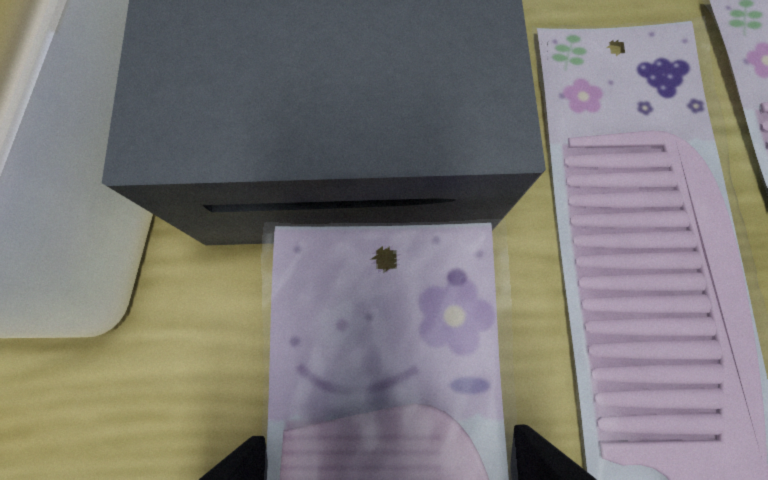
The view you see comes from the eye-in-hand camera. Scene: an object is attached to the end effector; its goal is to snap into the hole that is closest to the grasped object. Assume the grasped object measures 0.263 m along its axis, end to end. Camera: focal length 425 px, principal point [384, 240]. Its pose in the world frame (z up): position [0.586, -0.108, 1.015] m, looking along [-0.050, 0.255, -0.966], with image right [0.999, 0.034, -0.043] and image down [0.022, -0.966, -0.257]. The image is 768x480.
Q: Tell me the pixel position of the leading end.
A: [385, 220]

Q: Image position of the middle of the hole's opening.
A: [331, 205]

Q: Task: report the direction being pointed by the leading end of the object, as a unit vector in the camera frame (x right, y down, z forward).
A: [-0.03, -0.97, 0.22]

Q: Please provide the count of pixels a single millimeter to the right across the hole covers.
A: 3.8

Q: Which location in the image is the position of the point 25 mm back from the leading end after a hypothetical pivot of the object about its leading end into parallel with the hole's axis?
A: [388, 314]

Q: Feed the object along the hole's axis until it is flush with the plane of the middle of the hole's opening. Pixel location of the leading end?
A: [384, 207]

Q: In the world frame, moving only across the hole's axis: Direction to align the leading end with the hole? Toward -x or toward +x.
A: -x

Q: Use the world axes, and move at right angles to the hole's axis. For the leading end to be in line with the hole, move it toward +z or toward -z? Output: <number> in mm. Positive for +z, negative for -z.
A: 3.6

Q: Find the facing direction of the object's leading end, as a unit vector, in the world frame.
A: [-0.06, 1.00, 0.04]

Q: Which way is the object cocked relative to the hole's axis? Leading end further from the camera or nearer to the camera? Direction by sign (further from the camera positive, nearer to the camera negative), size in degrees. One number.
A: -2

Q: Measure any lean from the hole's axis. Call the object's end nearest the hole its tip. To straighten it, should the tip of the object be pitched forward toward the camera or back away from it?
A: The tip should be pitched back away from the camera.

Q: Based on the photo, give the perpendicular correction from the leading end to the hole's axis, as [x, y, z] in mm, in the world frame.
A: [-14.0, -0.9, 3.6]

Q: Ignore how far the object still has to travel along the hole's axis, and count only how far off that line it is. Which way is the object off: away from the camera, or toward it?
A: away
